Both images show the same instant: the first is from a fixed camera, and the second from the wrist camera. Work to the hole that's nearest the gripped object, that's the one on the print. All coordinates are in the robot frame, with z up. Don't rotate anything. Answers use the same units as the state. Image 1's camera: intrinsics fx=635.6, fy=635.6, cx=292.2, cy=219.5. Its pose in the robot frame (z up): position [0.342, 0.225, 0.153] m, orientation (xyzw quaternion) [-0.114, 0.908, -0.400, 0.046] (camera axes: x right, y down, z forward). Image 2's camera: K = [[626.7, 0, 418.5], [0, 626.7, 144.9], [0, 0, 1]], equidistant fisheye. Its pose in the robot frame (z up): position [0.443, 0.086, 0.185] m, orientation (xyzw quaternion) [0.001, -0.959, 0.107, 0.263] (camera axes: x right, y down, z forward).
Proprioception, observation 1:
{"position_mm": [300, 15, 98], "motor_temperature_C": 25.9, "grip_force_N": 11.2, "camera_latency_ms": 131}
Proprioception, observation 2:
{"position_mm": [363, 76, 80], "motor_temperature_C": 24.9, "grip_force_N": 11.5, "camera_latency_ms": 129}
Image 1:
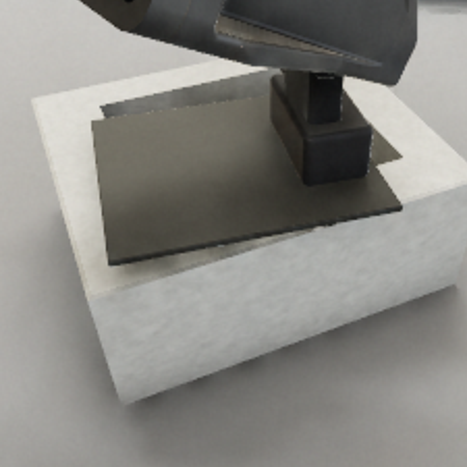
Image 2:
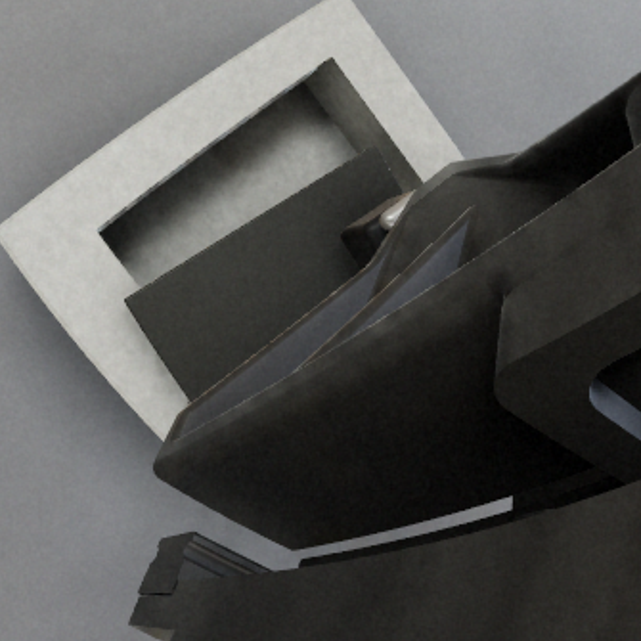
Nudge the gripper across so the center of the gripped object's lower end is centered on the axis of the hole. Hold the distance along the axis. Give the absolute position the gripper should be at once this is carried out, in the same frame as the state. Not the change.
[367, 55, 80]
